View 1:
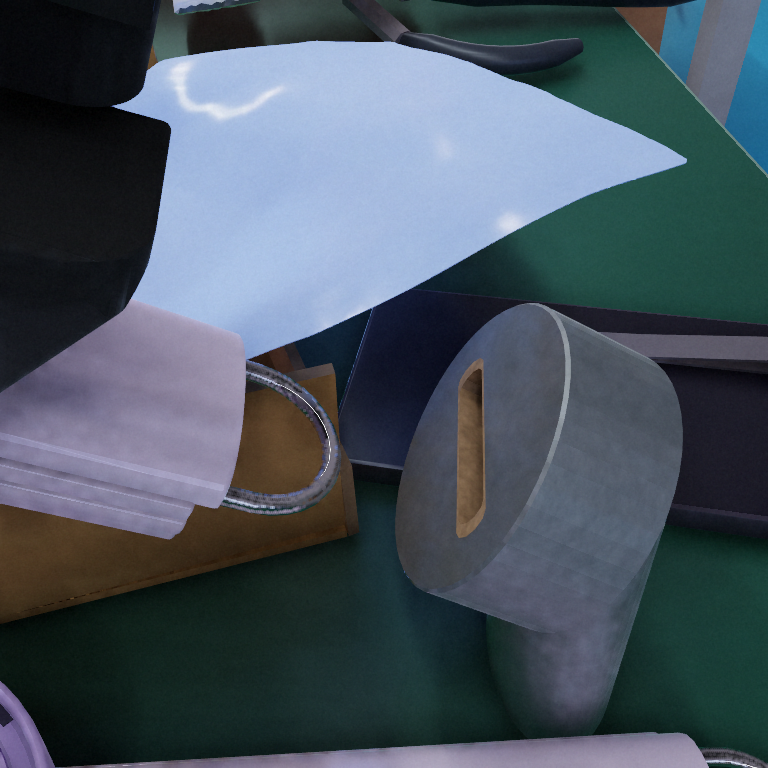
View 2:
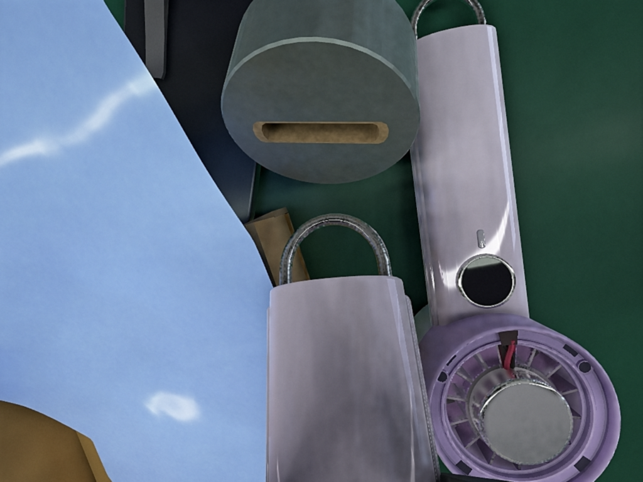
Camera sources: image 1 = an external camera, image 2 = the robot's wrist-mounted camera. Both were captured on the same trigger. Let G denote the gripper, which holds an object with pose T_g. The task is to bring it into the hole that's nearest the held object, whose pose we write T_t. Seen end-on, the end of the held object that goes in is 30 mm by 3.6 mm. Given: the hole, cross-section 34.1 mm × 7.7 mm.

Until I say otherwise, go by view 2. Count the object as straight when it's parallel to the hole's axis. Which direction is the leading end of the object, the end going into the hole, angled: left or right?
left
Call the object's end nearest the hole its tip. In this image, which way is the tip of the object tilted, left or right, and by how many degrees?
Left, 8 degrees
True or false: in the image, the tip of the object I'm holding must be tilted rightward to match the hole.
True
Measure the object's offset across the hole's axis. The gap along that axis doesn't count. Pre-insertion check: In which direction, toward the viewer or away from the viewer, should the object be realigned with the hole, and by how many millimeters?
Toward the viewer, 12.8 mm
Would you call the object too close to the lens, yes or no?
No
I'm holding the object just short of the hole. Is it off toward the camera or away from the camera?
It's off away from the camera.
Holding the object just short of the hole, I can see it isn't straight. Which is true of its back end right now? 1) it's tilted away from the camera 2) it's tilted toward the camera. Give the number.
2
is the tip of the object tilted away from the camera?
yes
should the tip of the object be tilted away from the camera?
no
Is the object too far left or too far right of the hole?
right
